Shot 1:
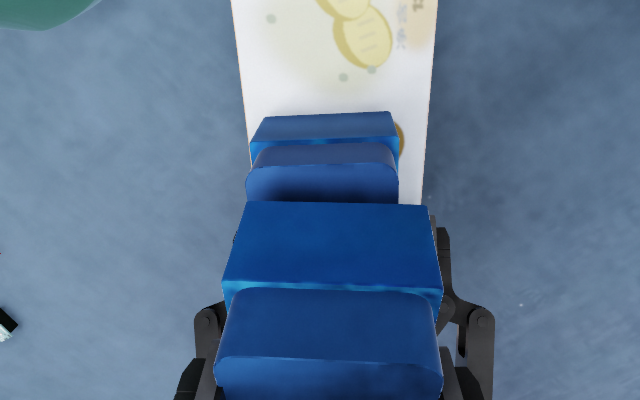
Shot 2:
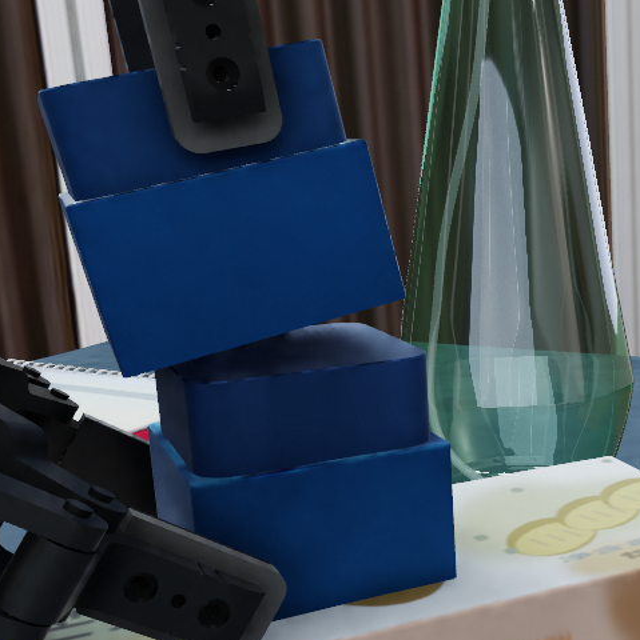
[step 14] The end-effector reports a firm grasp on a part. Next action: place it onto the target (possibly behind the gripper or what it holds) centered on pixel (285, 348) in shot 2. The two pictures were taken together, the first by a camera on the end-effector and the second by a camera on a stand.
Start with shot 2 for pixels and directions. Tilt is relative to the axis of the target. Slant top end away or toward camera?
away
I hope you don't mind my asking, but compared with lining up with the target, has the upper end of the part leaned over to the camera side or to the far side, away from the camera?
Camera side
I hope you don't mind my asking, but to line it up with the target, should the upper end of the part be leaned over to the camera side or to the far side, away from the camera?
Far side
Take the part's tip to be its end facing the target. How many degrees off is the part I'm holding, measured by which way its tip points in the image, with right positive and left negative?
11°
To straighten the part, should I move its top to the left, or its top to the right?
Top to the right
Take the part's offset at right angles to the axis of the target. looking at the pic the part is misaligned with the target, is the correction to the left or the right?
to the right
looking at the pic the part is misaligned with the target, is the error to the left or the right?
to the left
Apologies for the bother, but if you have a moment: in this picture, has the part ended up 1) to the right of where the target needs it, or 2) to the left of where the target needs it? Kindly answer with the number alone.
2
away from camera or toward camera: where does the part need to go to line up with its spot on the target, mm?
away from camera, 6 mm
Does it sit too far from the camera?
No.
